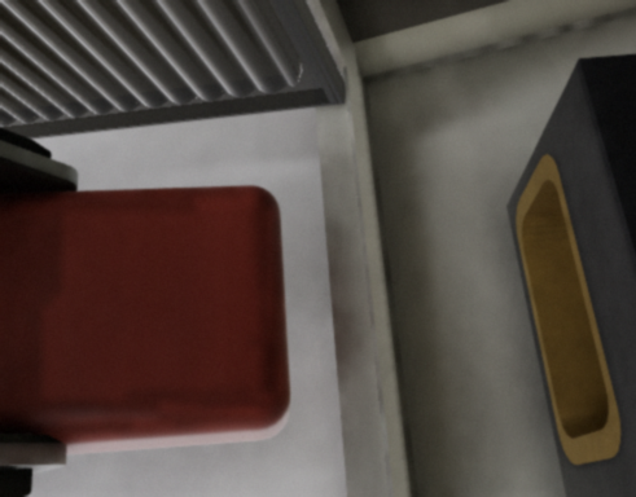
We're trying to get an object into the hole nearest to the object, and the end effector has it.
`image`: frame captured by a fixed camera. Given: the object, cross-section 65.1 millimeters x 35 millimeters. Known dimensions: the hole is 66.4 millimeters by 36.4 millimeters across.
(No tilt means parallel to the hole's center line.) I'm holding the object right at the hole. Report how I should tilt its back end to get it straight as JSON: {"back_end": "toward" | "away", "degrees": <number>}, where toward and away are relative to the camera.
{"back_end": "away", "degrees": 6}
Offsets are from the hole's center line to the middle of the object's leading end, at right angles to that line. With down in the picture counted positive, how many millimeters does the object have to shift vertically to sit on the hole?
5.3 mm
